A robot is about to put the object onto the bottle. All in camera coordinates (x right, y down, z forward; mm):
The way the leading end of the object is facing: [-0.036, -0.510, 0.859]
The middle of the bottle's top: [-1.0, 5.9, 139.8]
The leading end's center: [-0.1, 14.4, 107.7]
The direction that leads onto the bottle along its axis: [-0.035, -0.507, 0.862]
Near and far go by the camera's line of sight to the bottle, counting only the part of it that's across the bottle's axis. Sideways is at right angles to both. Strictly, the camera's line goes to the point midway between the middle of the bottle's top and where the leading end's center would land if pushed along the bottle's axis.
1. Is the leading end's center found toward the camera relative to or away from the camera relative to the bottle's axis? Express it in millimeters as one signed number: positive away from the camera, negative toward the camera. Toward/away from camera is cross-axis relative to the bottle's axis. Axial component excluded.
-9.0

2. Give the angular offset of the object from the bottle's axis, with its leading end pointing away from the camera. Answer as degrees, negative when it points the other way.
0

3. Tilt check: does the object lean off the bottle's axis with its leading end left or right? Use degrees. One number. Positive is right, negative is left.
0
